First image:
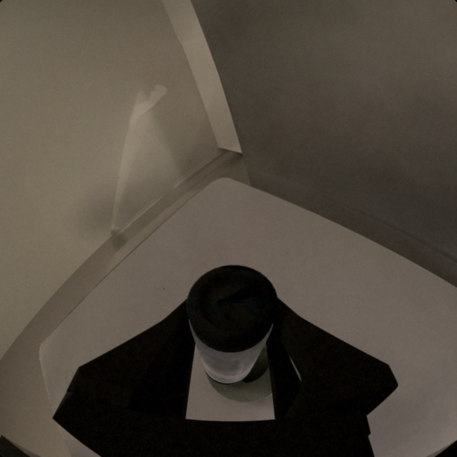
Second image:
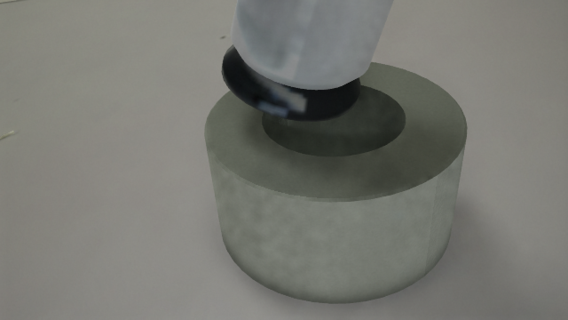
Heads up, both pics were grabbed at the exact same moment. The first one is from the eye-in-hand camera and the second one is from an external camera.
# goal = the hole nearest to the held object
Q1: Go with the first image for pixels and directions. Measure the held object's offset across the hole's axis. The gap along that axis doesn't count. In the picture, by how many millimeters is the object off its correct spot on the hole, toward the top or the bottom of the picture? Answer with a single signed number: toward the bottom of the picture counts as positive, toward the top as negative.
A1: +8.2 mm

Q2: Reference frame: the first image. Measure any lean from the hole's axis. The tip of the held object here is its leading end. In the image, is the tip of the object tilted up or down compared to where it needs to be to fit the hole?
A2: down

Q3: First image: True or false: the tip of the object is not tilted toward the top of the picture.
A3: True

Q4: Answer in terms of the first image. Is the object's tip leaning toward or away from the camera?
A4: It's leaning away from the camera.

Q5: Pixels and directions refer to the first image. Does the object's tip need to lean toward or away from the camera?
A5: It needs to lean toward the camera.

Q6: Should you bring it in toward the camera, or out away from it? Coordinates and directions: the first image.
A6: In toward the camera
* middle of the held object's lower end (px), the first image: (227, 362)
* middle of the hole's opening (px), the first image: (245, 360)
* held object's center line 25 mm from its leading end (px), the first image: (227, 357)
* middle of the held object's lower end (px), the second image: (290, 79)
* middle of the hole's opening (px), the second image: (332, 116)
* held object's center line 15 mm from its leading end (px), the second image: (301, 37)
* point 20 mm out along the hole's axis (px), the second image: (332, 59)
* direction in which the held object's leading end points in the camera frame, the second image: [-0.20, 0.74, 0.64]
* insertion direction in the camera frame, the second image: [0.06, 0.80, 0.59]
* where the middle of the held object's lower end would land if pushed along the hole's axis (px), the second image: (292, 110)
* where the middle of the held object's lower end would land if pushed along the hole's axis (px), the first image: (231, 363)

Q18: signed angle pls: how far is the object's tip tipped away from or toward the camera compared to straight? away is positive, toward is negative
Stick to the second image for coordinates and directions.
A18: +4.6°

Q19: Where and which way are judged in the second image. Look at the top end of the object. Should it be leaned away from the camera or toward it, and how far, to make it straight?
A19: Away from the camera, 4.6 degrees

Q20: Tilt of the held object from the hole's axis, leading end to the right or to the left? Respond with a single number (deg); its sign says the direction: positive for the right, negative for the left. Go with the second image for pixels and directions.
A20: -15.0

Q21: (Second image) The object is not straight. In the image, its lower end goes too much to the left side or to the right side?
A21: left
